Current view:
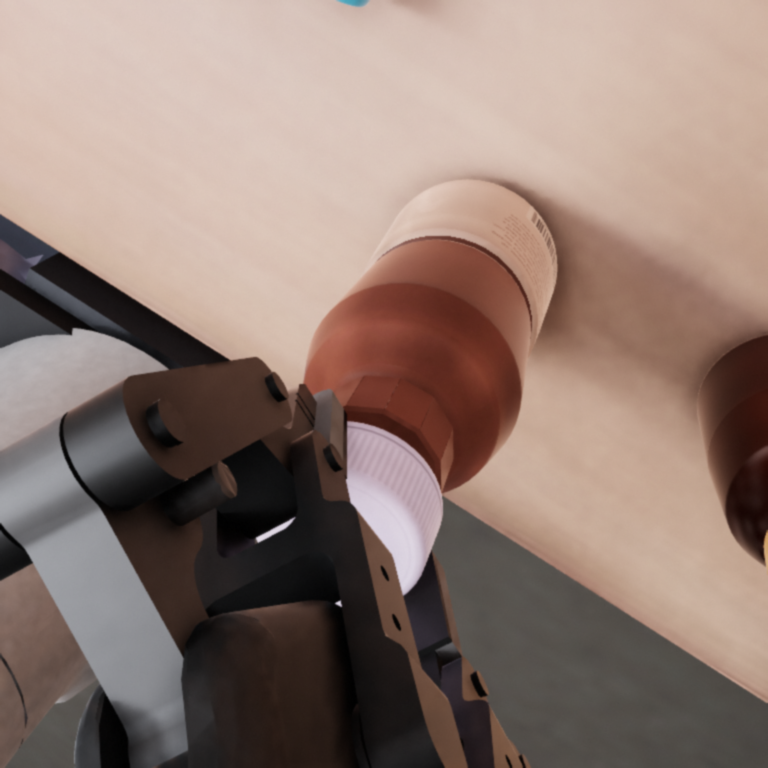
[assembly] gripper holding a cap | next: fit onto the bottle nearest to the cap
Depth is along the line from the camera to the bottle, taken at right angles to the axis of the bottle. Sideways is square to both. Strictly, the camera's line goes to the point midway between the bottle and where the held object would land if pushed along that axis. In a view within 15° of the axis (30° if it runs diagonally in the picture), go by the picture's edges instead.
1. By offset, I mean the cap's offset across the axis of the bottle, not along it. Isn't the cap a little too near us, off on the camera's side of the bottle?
No
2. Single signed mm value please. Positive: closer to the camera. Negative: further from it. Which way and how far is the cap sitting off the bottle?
-5.7
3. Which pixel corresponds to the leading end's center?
(359, 492)
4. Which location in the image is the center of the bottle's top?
(369, 470)
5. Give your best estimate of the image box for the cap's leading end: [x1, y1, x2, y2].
[279, 418, 443, 558]
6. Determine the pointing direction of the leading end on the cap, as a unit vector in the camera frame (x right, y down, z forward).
[0.26, -0.48, 0.84]
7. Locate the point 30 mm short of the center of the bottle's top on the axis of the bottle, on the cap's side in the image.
(329, 550)
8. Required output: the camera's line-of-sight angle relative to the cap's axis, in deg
41°
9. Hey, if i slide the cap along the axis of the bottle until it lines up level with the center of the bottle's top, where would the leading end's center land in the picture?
(362, 487)
